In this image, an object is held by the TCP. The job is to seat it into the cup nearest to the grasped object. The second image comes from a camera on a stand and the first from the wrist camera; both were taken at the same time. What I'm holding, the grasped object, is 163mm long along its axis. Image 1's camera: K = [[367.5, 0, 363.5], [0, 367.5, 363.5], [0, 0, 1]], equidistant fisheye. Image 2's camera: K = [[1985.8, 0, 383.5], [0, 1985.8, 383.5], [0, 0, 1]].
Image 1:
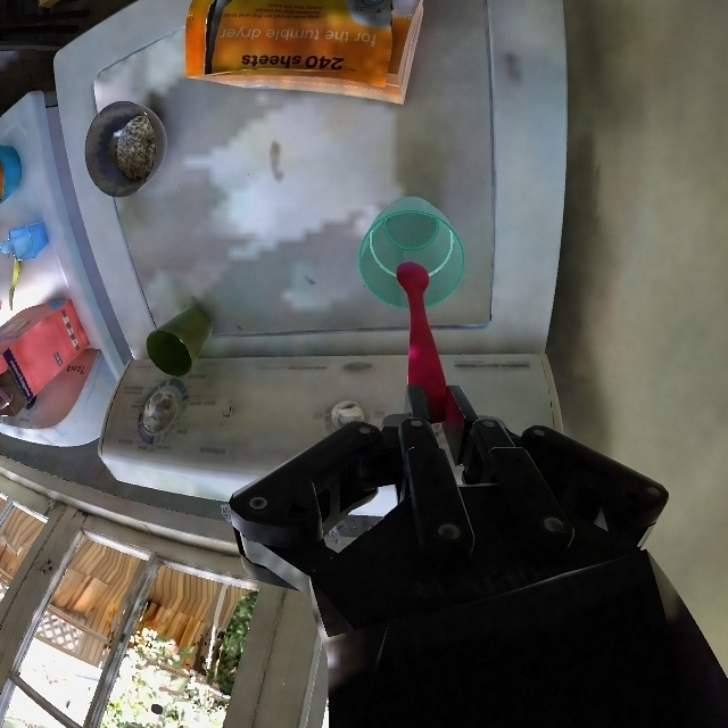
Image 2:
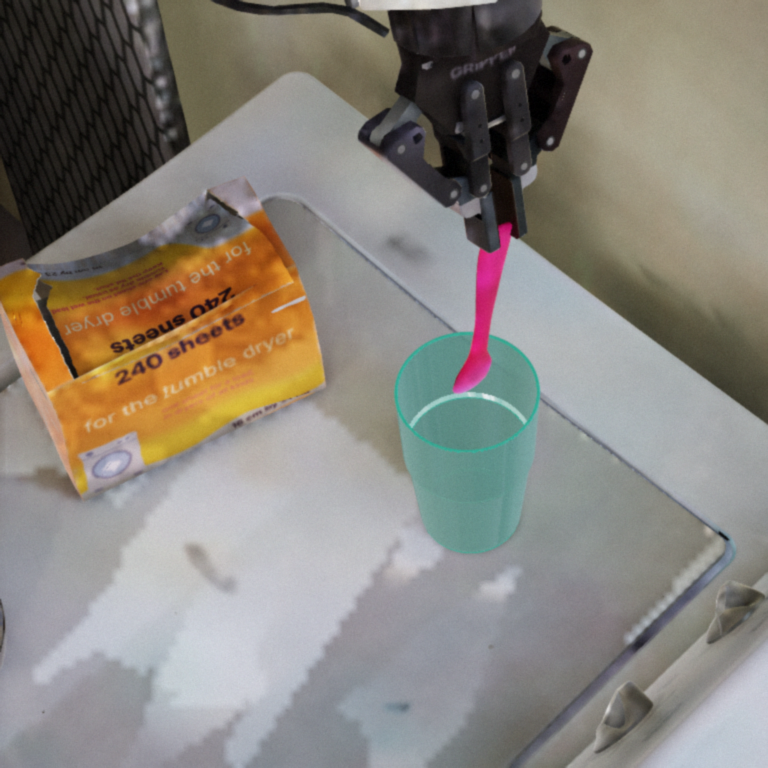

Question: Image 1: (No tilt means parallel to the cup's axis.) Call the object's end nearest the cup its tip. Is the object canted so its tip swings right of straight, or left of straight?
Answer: Left
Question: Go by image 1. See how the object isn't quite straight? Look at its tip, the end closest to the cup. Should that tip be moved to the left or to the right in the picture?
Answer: Right
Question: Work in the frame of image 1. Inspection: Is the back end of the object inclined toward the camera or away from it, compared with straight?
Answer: The back end is inclined 7° away from the camera.
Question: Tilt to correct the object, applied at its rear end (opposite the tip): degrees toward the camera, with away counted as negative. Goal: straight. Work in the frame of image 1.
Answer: 7°
